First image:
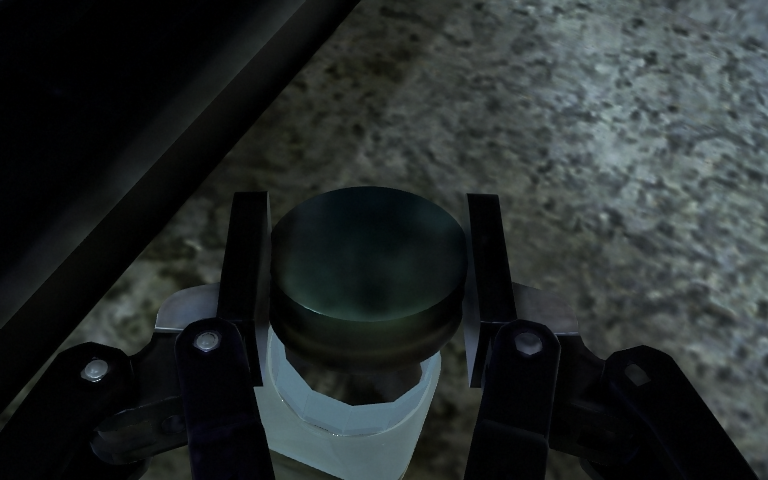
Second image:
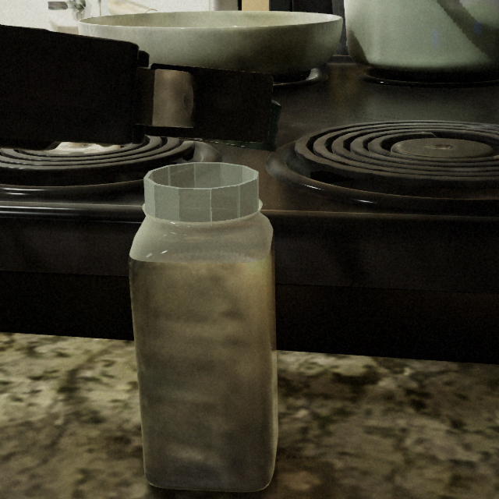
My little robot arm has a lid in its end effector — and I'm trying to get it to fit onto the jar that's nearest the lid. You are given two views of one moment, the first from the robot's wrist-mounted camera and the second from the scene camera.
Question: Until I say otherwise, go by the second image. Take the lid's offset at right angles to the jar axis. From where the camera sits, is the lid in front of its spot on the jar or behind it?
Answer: behind
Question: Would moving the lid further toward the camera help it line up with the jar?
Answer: Yes
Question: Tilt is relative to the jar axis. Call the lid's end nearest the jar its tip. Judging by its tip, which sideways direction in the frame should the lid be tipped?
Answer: Right
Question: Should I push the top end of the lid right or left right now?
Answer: Left
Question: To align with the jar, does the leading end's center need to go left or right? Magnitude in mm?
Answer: left, 2.9 mm
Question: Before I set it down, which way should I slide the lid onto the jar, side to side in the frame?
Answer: Left
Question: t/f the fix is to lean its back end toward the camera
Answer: true
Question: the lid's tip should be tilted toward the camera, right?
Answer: no
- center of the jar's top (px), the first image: (358, 335)
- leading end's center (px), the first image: (366, 298)
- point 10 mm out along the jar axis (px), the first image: (366, 312)
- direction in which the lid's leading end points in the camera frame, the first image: [-0.02, 0.76, 0.64]
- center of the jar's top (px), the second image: (201, 174)
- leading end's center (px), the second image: (209, 142)
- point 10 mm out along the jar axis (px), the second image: (201, 145)
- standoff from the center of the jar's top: 10.8 mm
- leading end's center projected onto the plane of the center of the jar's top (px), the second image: (210, 174)
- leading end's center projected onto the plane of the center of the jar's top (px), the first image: (357, 324)
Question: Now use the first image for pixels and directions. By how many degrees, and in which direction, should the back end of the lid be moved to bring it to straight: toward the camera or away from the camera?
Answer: 9.1°, toward the camera
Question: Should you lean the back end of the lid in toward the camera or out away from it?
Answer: toward
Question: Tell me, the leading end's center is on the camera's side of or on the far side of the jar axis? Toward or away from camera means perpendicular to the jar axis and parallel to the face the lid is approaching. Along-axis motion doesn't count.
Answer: far side
